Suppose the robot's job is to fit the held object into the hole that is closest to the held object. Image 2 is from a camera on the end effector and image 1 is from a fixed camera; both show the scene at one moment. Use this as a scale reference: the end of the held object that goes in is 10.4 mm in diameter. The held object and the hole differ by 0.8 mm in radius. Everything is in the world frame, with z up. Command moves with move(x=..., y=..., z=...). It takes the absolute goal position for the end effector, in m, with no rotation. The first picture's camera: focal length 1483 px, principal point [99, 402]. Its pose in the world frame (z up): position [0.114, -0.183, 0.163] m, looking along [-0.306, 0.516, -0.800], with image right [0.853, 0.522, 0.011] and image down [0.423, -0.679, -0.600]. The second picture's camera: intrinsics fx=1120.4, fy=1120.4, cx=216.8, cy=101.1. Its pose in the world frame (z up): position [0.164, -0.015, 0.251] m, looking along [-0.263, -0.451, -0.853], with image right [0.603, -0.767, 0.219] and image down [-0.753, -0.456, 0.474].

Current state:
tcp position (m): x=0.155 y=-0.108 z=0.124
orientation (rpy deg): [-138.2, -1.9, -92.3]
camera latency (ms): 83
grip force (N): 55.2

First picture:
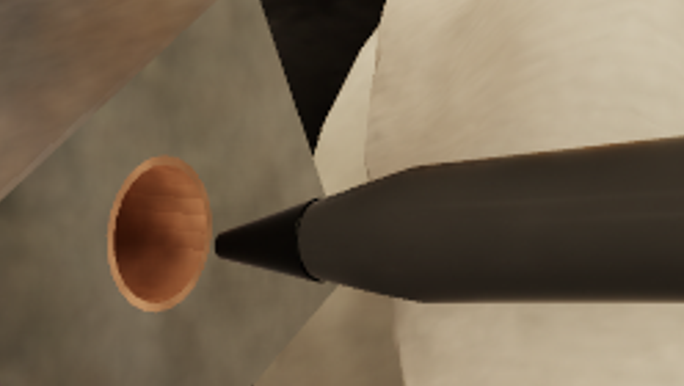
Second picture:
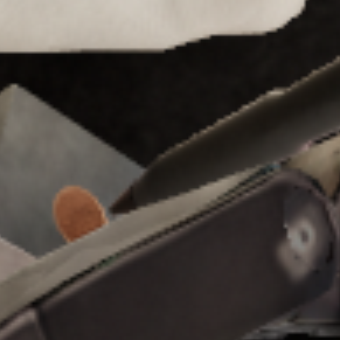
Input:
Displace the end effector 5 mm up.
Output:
move(x=0.155, y=-0.108, z=0.129)
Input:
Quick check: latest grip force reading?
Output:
55.2 N
